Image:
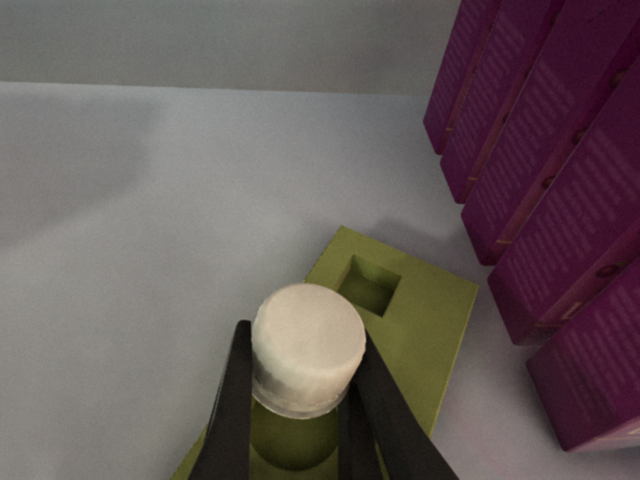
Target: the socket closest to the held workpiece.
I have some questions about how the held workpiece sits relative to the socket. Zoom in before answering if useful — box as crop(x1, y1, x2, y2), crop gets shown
crop(150, 200, 430, 480)
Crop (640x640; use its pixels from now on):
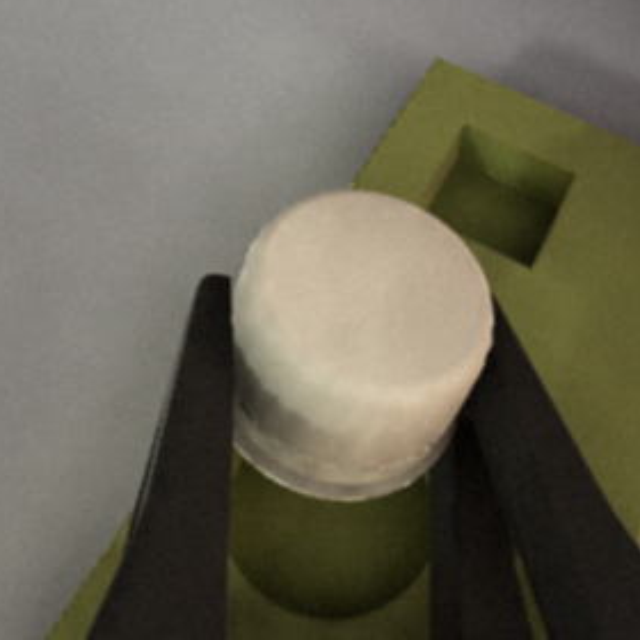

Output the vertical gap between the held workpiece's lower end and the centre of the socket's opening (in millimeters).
30.6

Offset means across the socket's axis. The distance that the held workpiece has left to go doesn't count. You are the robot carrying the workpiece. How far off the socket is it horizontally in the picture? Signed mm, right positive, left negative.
-1.8 mm

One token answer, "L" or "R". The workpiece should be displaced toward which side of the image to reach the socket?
R

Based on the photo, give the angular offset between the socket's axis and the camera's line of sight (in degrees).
18

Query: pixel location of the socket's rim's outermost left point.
[220, 479]

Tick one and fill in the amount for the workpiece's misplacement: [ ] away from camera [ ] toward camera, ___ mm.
Away from camera, 4.6 mm

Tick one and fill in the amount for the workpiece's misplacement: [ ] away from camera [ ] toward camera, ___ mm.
Away from camera, 4.6 mm

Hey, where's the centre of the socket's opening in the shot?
[332, 493]

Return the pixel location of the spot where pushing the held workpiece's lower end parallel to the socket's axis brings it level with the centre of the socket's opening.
[324, 460]

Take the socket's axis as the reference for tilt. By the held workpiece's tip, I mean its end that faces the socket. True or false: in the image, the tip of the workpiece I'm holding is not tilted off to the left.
False

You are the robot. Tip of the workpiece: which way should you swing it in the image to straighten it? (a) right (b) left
a

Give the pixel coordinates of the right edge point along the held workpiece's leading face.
[455, 404]

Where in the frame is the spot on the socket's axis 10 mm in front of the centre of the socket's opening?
[336, 470]

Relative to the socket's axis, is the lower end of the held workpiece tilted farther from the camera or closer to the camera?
Closer

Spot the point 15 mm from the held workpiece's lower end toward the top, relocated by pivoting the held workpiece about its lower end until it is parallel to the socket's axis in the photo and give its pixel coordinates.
[339, 323]

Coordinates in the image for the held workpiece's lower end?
[334, 376]

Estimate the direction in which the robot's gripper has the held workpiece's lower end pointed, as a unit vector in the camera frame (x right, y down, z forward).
[-0.28, 0.72, 0.64]

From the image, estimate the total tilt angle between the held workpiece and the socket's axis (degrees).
14

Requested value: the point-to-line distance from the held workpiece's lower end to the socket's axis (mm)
4.9
